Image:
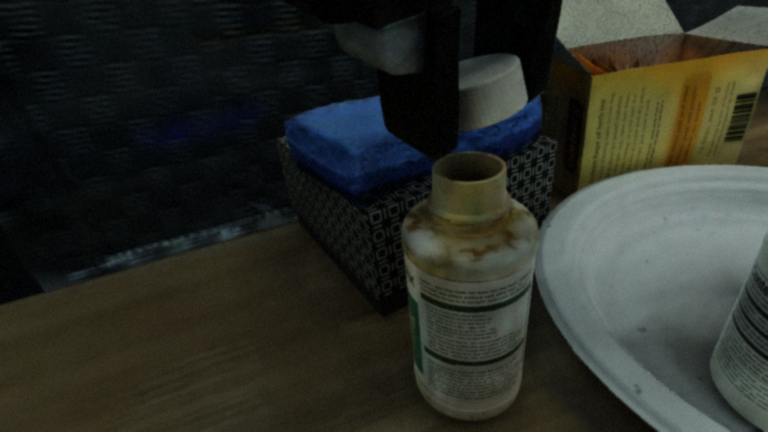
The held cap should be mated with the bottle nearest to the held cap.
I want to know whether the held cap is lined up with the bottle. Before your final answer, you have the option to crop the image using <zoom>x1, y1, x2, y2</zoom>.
<zoom>400, 20, 580, 200</zoom>
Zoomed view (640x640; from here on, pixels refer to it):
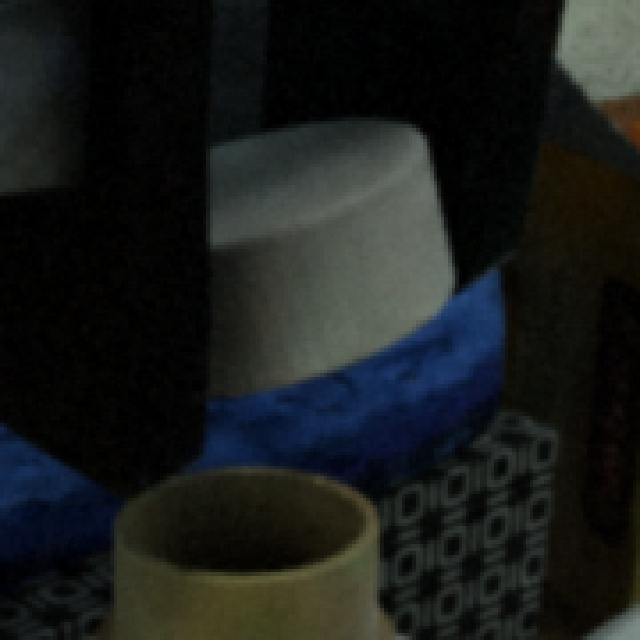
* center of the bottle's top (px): (244, 519)
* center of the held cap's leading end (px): (271, 324)
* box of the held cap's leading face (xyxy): [100, 251, 455, 406]
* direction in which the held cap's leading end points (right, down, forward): [0.31, 0.82, 0.49]
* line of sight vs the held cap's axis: 70°
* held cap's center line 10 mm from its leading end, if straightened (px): (272, 192)
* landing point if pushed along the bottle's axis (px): (268, 513)
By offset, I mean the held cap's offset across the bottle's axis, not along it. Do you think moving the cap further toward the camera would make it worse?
No
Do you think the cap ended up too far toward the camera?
No
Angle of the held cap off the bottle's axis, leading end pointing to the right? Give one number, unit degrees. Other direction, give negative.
13
